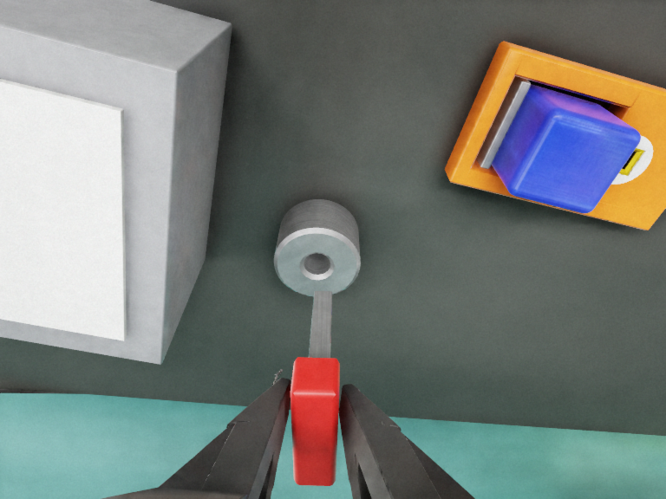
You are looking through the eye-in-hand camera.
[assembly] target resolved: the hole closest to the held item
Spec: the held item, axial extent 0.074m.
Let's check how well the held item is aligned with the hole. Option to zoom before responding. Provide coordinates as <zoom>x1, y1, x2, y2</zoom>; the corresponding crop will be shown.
<zoom>270, 210, 430, 370</zoom>
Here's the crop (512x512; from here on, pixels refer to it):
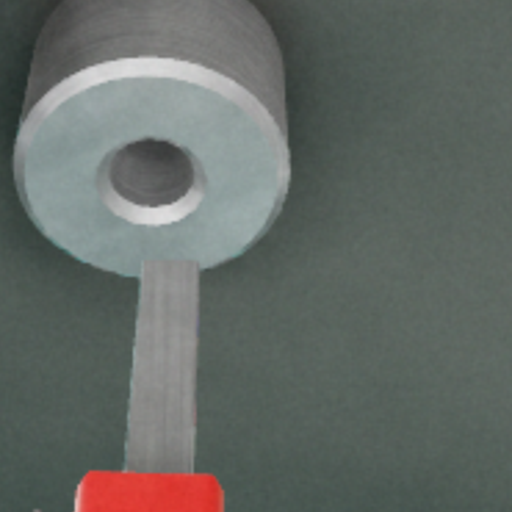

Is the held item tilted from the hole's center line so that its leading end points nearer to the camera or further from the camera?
further

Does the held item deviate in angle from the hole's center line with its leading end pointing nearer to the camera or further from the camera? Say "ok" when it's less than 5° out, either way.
ok

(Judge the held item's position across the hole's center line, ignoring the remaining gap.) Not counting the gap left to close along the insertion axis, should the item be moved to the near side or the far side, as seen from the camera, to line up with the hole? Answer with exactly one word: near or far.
far

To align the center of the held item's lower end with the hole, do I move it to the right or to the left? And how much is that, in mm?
left, 3.8 mm

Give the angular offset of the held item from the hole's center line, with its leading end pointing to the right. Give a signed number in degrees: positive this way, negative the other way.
1
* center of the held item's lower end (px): (170, 280)
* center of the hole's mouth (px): (150, 181)
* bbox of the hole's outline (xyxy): [99, 139, 202, 222]
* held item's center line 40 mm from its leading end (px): (158, 492)
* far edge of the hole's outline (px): (148, 222)
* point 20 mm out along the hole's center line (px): (145, 264)
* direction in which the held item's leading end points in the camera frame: [0.02, -0.52, 0.85]
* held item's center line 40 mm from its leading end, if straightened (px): (160, 508)
